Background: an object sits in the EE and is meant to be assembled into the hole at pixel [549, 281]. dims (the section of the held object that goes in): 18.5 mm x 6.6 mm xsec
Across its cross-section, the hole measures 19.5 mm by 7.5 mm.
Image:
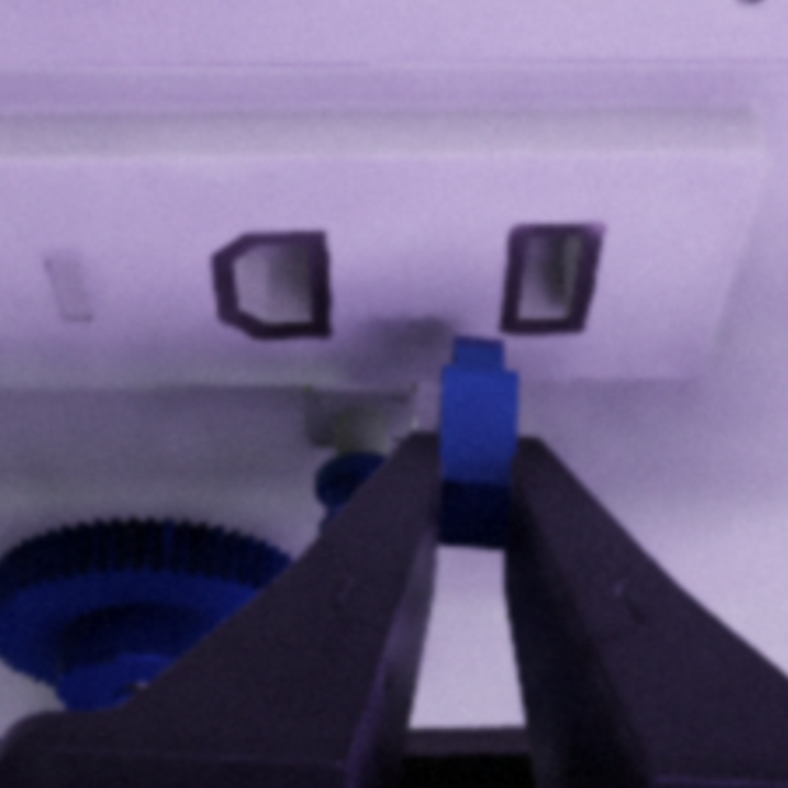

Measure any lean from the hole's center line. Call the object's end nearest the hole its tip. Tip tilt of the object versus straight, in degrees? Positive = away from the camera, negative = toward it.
+24°
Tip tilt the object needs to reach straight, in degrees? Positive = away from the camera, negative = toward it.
-24°
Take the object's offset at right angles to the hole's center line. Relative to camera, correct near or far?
Near
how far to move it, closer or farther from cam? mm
closer, 9 mm
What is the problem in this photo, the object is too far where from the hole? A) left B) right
A
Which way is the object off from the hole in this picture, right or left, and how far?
Left, 12 mm
